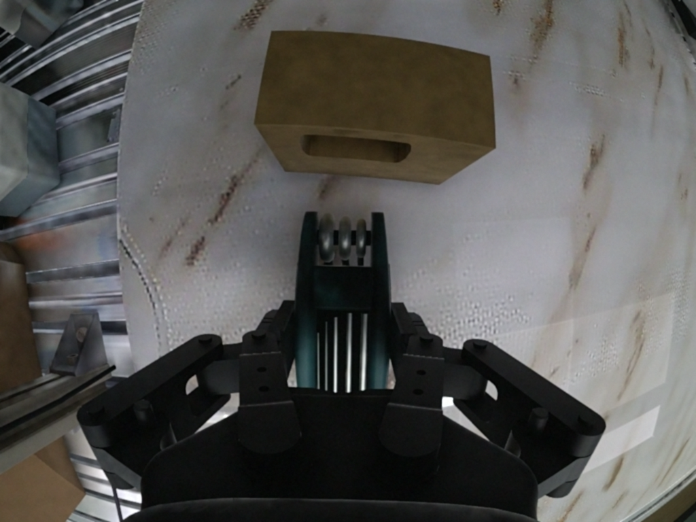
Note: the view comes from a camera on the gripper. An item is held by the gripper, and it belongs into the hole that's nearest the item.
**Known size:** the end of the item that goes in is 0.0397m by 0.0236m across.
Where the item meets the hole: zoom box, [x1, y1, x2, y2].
[90, 50, 480, 440]
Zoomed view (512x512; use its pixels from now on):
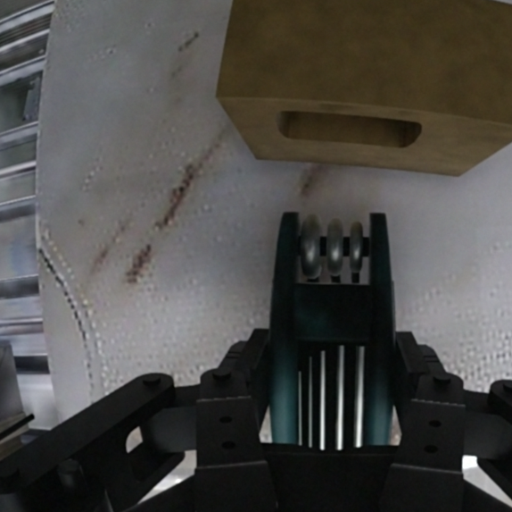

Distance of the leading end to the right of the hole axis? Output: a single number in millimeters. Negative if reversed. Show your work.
Leading end at [334, 212], hole at [348, 130]
Gap along the axis ≈ 25.9 mm
Pushed straight in, it lands at [340, 138]
Its miss has a component of 7.3 px to the left
Scale that way ≈ 3.02 px/mm
Offset = 7.3 / 3.02 = 2.4 mm
Answer: -2.4

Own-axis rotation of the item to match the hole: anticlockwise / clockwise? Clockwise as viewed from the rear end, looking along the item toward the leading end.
clockwise

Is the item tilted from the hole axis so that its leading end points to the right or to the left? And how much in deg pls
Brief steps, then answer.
Leading end at [334, 212]
50 mm back along its center line: [331, 361]
If it were straight, that would be at [323, 360]
The difference has a component of 8.4 px to the right
At about 2.95 px/mm, that's 8.4 / 2.95 = 2.8 mm
Its rear end leans asin(2.8 / 50) = 3° that way, so its leading end points to the left
Answer: 3° left

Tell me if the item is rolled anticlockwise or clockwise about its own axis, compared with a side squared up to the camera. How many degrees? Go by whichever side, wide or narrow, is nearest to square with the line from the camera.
2° anticlockwise

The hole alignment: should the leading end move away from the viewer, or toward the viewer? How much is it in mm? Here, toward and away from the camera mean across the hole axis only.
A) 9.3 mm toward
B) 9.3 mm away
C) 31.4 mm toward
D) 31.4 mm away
A

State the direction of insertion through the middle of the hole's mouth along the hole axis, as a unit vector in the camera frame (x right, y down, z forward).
[0.07, -1.00, -0.02]

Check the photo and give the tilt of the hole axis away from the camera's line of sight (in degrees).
72

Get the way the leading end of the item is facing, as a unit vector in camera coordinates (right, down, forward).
[0.02, -1.00, -0.03]
